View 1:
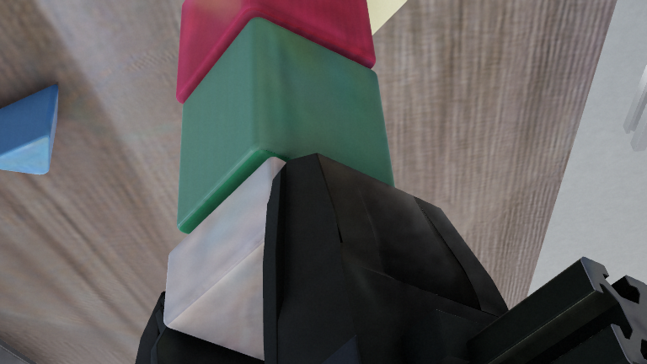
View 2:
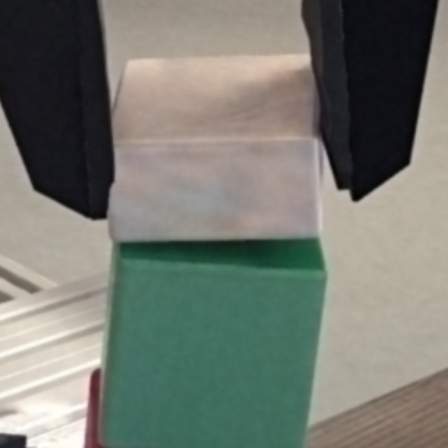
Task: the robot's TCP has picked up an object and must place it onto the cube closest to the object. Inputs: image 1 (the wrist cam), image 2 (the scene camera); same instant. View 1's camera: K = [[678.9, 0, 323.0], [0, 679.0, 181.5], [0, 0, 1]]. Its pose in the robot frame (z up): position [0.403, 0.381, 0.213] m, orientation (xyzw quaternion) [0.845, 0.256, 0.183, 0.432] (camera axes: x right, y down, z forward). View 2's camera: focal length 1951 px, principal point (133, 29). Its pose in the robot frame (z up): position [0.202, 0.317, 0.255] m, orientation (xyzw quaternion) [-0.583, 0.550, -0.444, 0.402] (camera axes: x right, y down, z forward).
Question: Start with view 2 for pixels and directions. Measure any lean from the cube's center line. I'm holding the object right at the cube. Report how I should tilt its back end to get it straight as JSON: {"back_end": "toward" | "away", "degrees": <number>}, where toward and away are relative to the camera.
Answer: {"back_end": "away", "degrees": 7}
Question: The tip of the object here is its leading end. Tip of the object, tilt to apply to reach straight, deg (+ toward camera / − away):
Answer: 7°
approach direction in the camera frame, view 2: [-0.08, 0.96, 0.28]
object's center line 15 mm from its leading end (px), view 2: (214, 96)
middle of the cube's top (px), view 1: (285, 215)
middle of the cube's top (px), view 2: (218, 224)
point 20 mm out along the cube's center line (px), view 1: (292, 321)
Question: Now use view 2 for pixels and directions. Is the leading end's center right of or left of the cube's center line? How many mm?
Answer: 0 mm
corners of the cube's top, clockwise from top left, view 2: (117, 179), (312, 193), (330, 273), (115, 258)
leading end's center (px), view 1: (288, 239)
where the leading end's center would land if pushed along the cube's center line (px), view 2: (218, 223)
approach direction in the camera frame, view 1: [-0.09, -0.82, 0.56]
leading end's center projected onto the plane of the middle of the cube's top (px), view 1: (286, 215)
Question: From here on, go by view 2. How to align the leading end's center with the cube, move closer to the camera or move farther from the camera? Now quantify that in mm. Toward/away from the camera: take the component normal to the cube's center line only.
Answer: 0 mm
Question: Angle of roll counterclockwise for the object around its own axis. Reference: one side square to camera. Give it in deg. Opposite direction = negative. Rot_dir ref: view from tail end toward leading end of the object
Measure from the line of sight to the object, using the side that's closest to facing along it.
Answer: -5
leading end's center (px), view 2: (221, 192)
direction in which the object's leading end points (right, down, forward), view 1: [-0.09, -0.71, 0.70]
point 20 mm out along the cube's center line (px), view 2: (231, 92)
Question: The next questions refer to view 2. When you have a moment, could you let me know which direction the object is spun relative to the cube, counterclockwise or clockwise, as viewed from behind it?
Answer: Clockwise
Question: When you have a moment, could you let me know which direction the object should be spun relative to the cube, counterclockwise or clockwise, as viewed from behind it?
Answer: Counterclockwise
